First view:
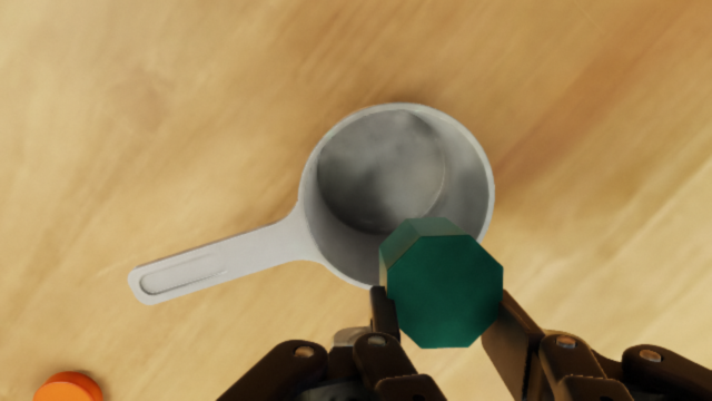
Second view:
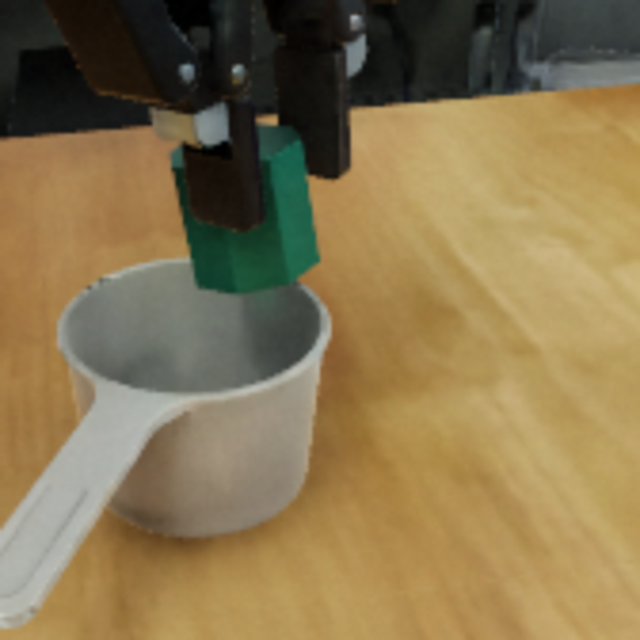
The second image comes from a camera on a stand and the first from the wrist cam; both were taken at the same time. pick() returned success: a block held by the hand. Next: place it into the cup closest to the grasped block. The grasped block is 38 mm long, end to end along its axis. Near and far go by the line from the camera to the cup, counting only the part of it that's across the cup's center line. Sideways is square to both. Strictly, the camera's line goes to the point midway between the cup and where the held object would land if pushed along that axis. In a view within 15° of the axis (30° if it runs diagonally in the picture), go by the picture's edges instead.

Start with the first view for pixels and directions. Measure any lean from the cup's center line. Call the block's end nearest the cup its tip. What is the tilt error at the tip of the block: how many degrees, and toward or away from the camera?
10° away from the camera
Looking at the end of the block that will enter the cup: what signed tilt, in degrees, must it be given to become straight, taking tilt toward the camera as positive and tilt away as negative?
10°
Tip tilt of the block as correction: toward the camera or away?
As correction, the tip should be tilted 10° toward the camera.
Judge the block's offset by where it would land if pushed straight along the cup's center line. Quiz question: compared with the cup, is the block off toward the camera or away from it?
Away from it
